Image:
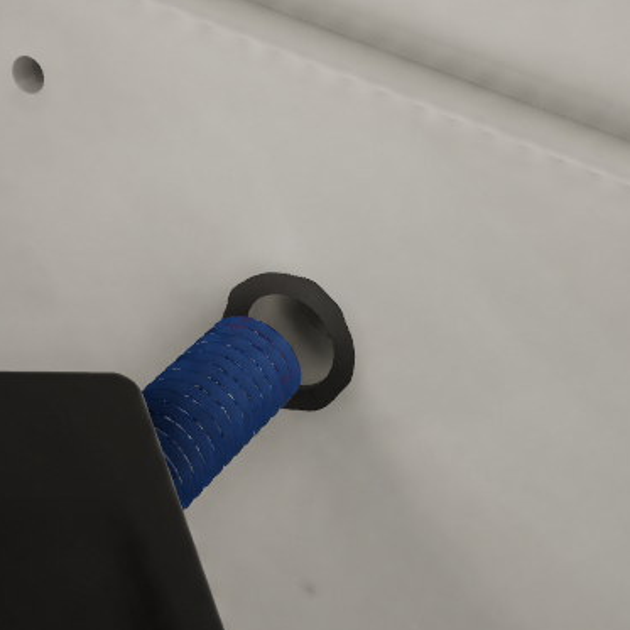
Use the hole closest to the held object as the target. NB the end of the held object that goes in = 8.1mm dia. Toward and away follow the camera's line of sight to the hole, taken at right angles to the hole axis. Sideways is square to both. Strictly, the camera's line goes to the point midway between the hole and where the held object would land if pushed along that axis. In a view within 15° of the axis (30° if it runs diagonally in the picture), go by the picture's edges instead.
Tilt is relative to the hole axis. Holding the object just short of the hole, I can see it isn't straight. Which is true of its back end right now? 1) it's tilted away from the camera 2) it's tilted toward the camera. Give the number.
1
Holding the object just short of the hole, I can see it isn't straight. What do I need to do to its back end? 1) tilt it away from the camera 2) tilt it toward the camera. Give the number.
2
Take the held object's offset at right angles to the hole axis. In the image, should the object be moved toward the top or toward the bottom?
Bottom
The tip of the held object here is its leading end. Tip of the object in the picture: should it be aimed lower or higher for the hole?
lower
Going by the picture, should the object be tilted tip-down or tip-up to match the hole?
tip-down
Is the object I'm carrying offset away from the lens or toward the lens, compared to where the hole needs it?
It's offset toward the lens.
